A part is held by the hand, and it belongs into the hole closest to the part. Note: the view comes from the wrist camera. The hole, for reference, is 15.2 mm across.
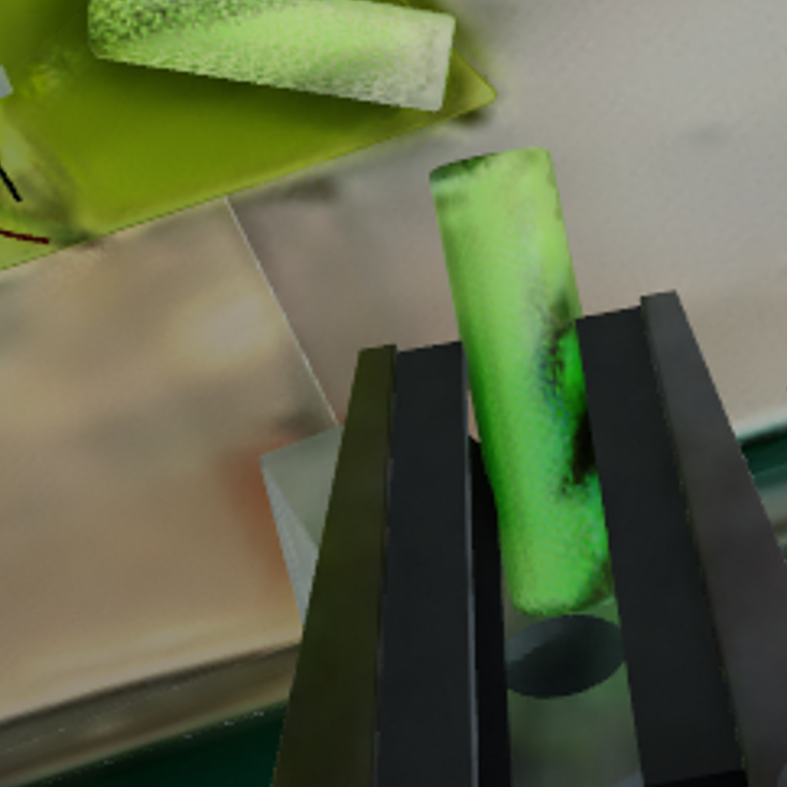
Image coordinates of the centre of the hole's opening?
(561, 654)

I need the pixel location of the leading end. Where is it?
(574, 598)

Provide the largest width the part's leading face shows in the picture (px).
128

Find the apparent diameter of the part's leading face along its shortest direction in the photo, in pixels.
30

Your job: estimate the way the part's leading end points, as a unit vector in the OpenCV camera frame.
[0.19, 0.98, -0.07]

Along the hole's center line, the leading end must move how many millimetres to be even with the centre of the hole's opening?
4.0 mm

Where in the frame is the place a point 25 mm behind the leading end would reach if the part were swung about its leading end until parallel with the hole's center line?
(534, 402)

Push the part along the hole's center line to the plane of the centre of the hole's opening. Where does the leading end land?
(580, 628)

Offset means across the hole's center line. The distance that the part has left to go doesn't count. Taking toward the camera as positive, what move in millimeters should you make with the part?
4.2 mm

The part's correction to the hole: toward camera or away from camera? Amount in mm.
Toward camera, 4.2 mm.

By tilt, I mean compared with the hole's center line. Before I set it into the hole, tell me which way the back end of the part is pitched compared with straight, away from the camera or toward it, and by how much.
Away from the camera by 19°

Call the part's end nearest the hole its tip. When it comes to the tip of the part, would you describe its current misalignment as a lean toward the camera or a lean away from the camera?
Toward

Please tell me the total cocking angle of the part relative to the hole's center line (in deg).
19
